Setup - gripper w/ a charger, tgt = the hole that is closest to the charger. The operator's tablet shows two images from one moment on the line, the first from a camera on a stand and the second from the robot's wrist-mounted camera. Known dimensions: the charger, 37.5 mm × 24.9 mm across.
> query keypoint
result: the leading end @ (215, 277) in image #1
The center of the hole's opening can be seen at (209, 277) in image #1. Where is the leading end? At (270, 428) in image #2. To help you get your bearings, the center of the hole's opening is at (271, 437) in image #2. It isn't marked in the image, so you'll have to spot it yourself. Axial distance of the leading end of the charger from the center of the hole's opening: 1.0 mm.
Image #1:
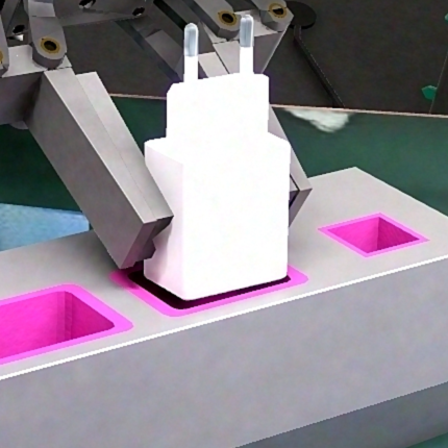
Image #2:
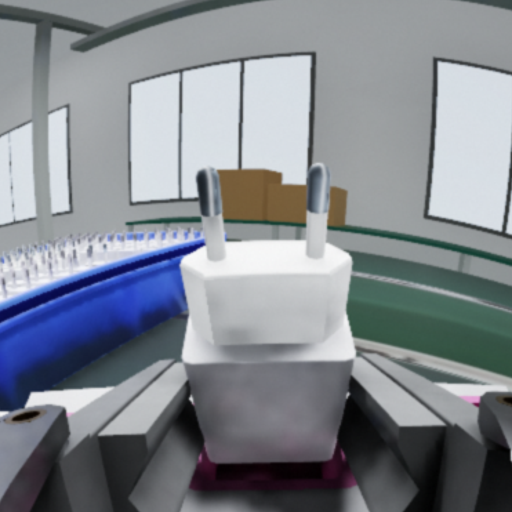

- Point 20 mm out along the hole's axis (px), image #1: (211, 216)
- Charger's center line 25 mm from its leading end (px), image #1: (216, 198)
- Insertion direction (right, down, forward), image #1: [-0.04, 0.91, 0.41]
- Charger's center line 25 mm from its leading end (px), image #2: (269, 374)
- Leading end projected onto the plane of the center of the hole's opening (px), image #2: (270, 431)
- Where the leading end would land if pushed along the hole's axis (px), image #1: (215, 280)
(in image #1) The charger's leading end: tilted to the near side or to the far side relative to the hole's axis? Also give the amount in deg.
3° to the near side
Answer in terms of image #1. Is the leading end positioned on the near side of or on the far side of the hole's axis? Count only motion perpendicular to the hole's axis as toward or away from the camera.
Near side
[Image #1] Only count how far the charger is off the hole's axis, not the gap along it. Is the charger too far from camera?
No
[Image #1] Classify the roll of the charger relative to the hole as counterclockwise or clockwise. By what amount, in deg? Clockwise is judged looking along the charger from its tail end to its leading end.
1° clockwise
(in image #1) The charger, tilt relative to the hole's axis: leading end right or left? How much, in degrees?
1° right
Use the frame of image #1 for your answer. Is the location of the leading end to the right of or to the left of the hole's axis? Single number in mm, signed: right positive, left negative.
1.8
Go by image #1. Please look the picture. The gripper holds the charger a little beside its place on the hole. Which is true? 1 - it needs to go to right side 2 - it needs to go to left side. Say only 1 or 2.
2
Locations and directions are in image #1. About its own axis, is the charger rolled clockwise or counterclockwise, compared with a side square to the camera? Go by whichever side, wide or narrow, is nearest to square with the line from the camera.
Counterclockwise
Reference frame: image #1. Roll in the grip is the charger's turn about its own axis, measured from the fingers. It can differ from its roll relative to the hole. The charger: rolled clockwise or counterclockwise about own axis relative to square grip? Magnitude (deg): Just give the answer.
0°
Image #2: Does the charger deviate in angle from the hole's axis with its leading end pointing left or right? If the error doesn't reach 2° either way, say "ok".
ok
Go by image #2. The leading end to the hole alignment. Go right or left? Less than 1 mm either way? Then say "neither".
neither
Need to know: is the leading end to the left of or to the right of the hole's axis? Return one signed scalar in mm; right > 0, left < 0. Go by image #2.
-0.4
